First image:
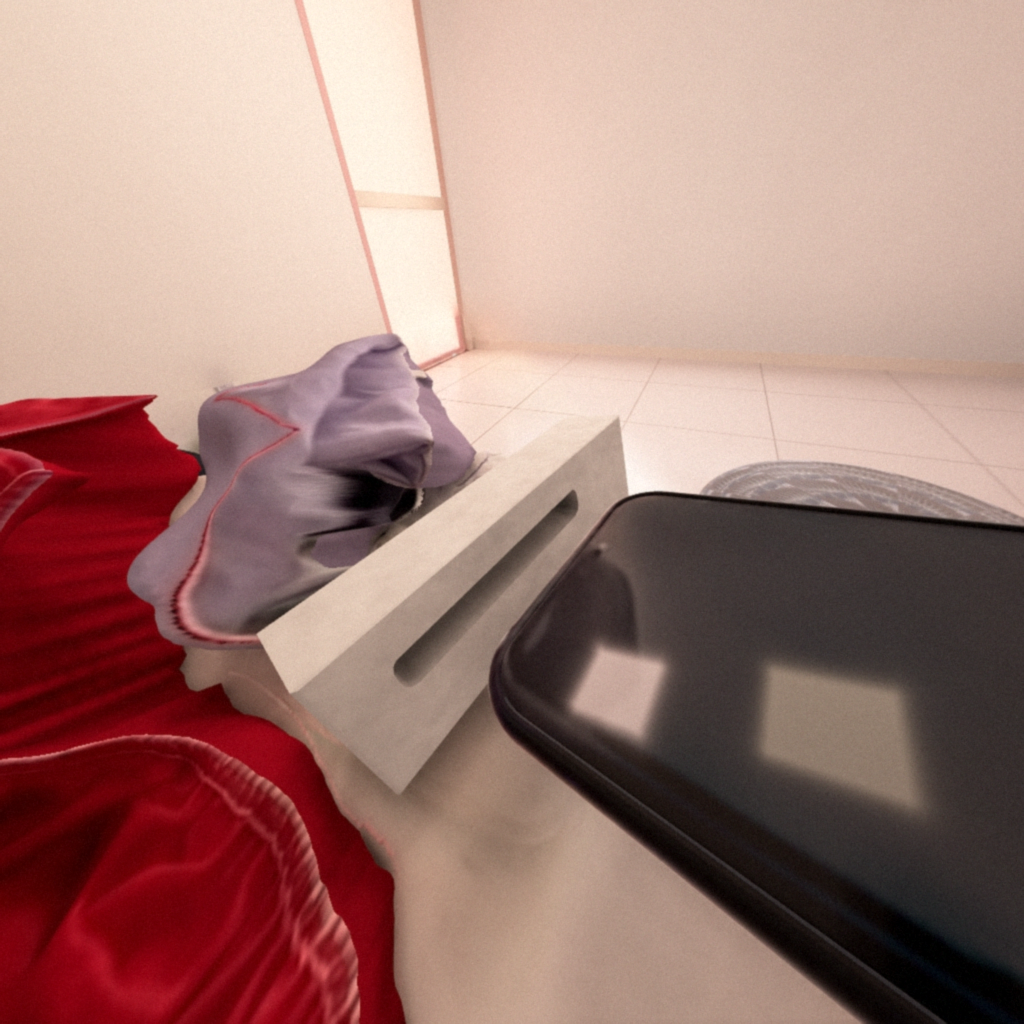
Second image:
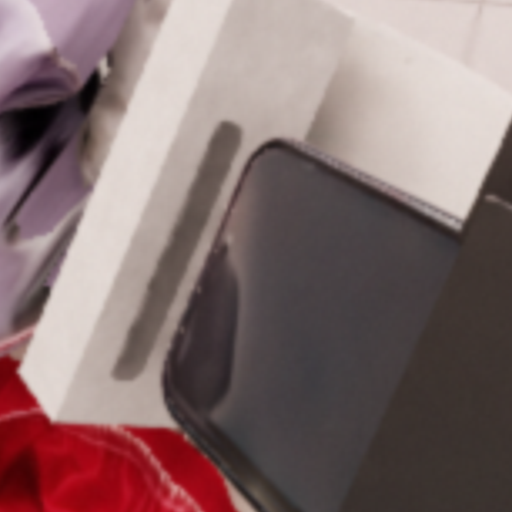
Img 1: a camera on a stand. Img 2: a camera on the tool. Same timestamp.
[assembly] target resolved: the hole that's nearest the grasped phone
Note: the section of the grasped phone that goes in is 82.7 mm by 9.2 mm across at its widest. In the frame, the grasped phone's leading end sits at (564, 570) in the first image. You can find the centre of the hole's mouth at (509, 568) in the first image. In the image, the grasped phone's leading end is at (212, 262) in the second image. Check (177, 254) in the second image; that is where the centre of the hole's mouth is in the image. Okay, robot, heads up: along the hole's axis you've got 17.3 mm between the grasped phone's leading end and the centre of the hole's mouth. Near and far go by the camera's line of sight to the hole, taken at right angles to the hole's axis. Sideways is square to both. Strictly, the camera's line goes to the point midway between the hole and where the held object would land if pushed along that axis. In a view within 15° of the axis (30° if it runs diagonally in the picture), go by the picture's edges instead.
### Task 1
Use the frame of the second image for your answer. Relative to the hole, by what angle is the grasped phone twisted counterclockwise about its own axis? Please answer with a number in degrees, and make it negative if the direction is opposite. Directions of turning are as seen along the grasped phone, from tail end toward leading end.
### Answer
1
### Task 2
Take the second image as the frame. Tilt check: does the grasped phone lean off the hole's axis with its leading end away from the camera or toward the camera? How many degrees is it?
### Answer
0°
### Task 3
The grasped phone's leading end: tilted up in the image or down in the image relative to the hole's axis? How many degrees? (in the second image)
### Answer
down, 1°
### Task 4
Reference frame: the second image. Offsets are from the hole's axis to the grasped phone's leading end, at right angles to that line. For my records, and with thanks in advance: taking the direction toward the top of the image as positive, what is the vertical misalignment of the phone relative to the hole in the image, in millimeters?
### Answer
+4 mm
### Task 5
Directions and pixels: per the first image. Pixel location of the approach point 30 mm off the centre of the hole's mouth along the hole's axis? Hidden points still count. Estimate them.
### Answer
(597, 598)
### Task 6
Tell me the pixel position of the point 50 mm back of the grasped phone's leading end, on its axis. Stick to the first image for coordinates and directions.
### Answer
(797, 641)
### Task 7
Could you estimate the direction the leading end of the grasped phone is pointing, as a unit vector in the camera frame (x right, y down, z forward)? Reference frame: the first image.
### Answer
[-0.74, -0.14, 0.65]
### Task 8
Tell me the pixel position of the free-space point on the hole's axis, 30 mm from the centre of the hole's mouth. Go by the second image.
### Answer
(231, 298)
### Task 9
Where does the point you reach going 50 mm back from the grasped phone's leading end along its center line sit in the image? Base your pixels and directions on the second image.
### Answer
(322, 346)
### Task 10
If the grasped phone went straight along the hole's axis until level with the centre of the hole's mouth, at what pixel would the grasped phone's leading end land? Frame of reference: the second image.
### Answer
(182, 238)
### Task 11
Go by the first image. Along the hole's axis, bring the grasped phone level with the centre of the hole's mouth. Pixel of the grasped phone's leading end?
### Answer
(518, 556)
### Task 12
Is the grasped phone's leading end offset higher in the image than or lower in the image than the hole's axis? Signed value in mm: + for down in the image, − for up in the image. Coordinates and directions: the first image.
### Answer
-4
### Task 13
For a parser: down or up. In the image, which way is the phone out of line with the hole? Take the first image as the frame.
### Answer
up
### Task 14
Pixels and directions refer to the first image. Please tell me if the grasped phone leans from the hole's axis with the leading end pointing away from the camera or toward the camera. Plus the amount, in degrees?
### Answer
toward, 1°
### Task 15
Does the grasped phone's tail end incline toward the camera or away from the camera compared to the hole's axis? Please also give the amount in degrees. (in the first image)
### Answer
away, 1°
